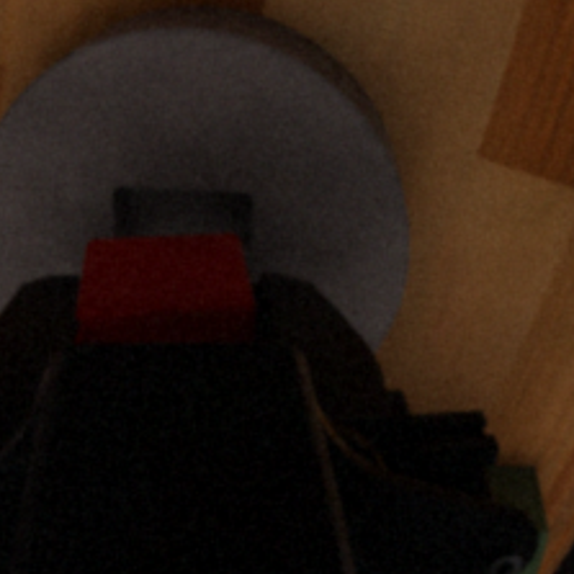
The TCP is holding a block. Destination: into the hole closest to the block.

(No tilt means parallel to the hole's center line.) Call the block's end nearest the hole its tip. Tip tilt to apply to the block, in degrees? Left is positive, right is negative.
-11°
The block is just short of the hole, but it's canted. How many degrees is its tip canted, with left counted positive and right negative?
+11°
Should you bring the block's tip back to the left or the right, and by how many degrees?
The right, 11°
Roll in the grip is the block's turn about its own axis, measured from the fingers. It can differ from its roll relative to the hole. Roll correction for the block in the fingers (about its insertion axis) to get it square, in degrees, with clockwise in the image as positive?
3°
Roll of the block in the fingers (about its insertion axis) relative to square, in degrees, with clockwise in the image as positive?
-3°
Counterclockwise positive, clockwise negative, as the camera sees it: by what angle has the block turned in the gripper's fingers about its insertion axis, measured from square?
3°
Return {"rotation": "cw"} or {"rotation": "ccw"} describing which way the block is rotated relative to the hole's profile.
{"rotation": "ccw"}
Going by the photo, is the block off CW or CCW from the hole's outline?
It's off 2° CCW.
